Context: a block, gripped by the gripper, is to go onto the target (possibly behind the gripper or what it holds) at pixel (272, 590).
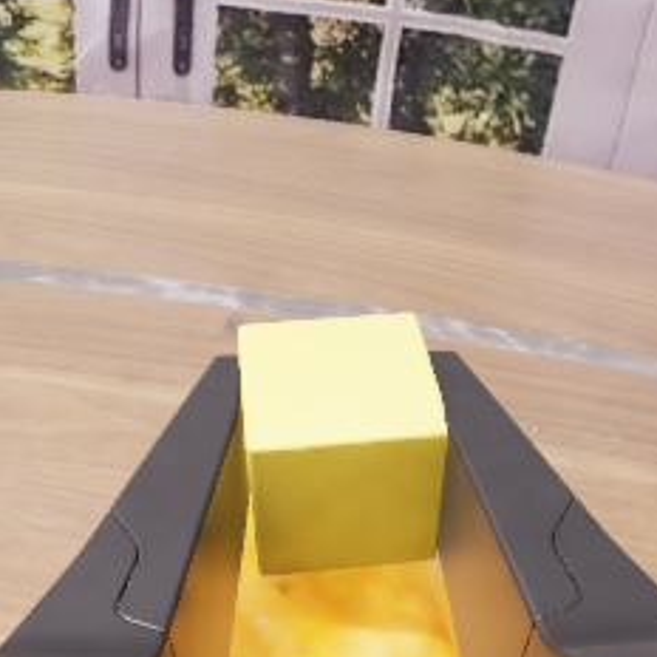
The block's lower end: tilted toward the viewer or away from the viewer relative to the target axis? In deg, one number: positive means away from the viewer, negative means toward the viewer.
6

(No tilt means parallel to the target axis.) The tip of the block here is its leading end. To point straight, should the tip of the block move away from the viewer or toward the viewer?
toward

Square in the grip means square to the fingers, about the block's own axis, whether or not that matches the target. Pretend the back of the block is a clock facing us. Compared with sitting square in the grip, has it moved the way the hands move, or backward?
It has moved backward, 5°.

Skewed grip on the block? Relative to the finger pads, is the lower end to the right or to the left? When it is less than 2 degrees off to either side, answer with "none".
none

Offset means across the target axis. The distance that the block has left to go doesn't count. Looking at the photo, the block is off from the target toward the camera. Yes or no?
No

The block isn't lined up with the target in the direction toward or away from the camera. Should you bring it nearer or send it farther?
Nearer

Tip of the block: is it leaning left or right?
Right.

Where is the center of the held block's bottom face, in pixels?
[338, 504]

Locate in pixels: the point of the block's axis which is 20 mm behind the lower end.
[338, 400]

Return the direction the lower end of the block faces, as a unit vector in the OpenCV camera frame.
[-0.02, 0.70, 0.71]

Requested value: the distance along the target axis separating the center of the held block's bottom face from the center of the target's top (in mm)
10.6 mm

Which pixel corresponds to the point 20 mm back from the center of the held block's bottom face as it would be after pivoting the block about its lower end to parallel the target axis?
[354, 392]

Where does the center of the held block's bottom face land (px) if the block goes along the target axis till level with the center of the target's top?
[330, 555]

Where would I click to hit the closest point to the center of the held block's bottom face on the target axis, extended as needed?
[276, 538]
